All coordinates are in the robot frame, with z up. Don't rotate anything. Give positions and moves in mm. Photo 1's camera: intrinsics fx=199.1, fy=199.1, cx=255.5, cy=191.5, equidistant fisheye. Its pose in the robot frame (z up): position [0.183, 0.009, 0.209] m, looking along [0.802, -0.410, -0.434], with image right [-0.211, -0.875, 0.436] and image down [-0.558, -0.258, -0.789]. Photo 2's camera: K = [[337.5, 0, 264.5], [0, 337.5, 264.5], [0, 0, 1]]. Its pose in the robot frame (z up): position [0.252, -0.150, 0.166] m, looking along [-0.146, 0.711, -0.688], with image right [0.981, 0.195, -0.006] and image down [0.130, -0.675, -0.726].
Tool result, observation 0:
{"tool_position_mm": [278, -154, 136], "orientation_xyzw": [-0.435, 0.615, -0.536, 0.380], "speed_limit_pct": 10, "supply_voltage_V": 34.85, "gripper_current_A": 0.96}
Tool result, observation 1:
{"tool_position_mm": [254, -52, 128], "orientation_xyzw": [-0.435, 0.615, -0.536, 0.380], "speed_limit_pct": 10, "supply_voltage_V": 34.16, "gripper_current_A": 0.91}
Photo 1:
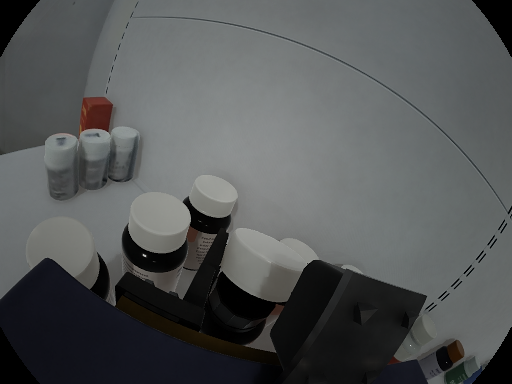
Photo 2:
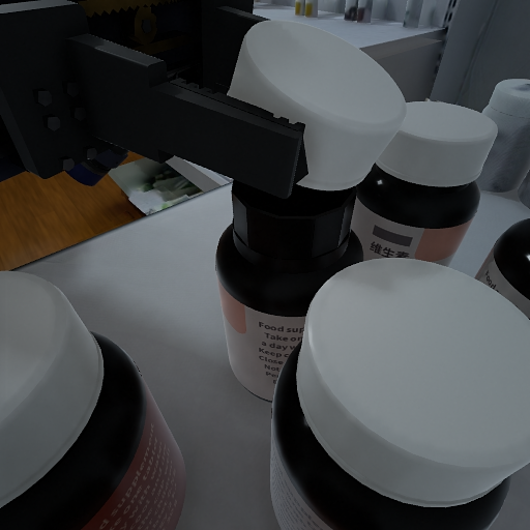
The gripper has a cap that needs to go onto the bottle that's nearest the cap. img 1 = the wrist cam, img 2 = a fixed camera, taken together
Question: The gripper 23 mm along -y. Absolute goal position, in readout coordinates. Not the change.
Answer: [254, -75, 128]
